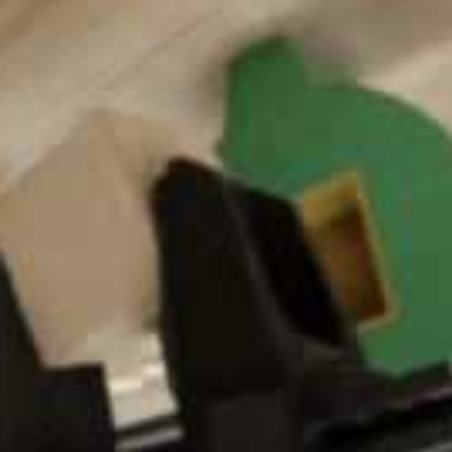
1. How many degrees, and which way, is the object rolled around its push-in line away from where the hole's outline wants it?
13.3° counterclockwise.
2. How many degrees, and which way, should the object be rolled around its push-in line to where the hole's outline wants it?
13.3° clockwise.
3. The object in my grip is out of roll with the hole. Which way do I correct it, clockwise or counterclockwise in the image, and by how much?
Clockwise, by 13.3°.
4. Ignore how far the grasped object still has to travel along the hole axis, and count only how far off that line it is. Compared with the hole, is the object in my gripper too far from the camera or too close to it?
It's too far from the camera.
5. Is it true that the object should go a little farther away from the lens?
No
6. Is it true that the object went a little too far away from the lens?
Yes
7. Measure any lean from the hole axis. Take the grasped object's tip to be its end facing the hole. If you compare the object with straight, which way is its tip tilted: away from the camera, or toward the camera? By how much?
Away from the camera, 5.3 degrees
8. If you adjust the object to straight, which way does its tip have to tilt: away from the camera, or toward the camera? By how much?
Toward the camera, 5.3 degrees
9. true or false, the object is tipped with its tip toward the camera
false
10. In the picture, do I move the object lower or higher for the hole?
Move it higher in the picture.
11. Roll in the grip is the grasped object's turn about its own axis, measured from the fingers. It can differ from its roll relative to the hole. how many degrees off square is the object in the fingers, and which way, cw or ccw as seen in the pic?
13.6° ccw
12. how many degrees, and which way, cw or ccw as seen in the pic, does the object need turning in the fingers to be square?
13.6° cw
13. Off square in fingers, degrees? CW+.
-13.6°
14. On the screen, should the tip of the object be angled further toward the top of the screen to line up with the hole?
No
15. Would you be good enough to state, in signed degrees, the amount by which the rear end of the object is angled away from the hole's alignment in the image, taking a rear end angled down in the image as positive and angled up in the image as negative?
+8.1°
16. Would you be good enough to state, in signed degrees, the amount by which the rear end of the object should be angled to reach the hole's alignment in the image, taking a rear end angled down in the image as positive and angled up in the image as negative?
-8.1°
